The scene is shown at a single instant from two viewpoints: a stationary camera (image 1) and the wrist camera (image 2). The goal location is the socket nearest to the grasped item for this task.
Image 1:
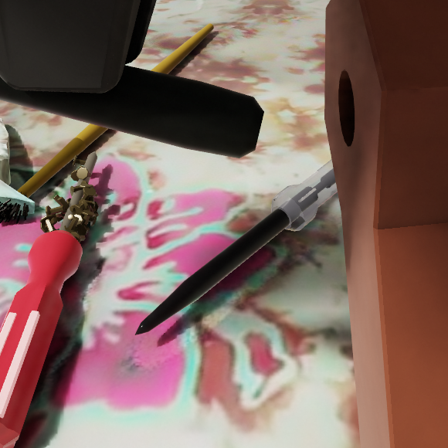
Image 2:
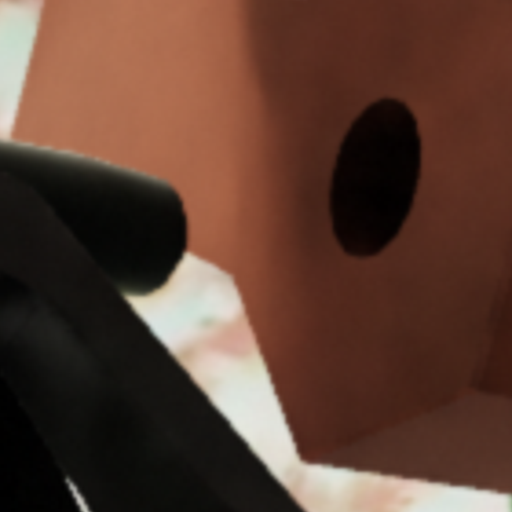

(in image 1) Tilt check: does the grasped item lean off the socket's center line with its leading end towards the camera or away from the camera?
towards
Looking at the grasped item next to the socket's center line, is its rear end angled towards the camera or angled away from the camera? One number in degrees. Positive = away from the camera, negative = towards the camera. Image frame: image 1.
3
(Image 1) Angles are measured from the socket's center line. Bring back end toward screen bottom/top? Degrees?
Toward screen bottom, 18°
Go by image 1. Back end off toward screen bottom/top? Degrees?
Toward screen top, 18°
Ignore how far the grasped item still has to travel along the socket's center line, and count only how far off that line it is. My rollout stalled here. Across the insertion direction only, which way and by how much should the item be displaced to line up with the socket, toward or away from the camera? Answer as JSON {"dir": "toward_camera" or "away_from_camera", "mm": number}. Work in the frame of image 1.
{"dir": "away_from_camera", "mm": 8.9}
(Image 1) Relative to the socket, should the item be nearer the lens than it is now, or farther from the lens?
Farther
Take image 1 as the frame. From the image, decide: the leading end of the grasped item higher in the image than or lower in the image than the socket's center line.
lower
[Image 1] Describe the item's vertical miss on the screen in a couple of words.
Too far down
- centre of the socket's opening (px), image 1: (346, 108)
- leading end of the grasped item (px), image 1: (259, 131)
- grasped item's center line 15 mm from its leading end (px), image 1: (160, 107)
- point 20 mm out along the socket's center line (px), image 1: (227, 116)
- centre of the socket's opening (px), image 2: (373, 177)
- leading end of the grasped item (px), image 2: (161, 240)
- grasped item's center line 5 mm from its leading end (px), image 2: (115, 230)
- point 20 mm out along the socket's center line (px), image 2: (152, 126)
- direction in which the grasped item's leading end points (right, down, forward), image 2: [0.68, 0.13, 0.72]
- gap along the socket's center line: 15.3 mm
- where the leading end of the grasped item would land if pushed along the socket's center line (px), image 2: (326, 273)
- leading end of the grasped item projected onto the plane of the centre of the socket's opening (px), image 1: (358, 124)
